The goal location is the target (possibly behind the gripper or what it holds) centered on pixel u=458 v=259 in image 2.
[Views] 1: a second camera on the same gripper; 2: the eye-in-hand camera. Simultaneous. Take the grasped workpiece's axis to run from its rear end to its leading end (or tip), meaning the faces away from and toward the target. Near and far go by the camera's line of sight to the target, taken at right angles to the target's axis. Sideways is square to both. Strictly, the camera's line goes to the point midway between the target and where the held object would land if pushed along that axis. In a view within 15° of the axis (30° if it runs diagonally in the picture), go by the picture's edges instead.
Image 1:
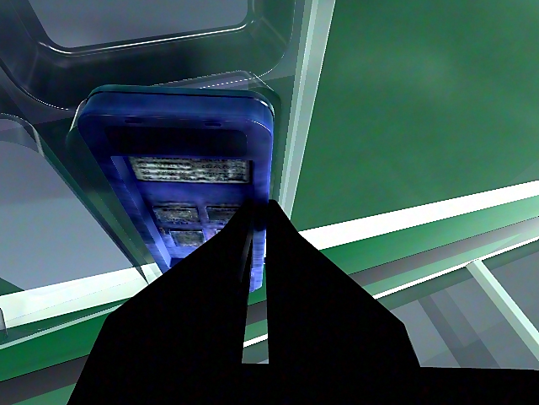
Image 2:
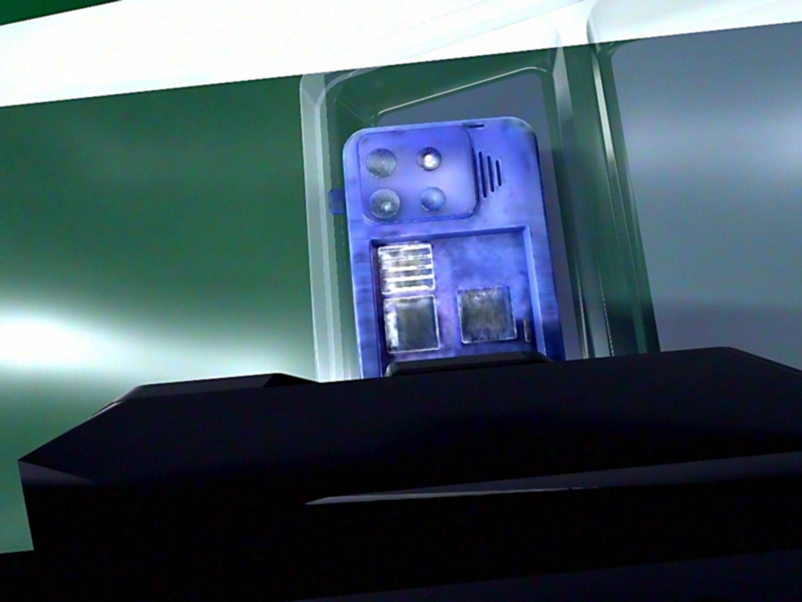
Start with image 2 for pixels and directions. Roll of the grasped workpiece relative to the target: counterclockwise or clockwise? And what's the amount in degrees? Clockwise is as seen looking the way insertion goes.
0 degrees

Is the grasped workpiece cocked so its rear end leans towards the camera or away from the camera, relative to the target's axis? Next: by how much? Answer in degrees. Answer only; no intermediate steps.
Towards, 19 degrees

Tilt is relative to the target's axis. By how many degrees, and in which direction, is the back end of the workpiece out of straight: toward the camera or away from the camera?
19°, toward the camera

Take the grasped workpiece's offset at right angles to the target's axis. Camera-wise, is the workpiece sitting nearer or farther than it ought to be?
nearer

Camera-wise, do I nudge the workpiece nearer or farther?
farther

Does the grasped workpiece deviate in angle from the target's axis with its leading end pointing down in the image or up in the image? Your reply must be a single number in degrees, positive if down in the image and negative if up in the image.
9

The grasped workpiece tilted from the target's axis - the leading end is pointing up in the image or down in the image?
Down

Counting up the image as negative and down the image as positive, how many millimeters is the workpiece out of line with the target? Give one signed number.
+28.2 mm

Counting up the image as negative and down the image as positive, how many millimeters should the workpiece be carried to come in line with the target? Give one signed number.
-28.2 mm
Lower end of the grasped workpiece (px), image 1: [211, 211]
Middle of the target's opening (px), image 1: [205, 218]
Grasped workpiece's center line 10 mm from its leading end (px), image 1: [209, 230]
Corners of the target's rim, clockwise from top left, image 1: [47, 128], [286, 81], [267, 253], [164, 288]
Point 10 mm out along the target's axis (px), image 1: [210, 233]
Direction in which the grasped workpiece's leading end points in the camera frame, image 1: [0.00, -0.81, 0.59]
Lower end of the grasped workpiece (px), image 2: [447, 355]
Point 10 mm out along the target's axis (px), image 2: [450, 253]
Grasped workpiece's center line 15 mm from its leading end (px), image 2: [453, 354]
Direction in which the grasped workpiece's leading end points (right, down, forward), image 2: [0.00, 0.13, 0.99]
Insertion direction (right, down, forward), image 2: [0.36, 0.12, 0.93]
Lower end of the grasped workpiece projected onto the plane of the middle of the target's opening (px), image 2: [461, 355]
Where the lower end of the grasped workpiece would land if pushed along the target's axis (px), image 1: [202, 183]
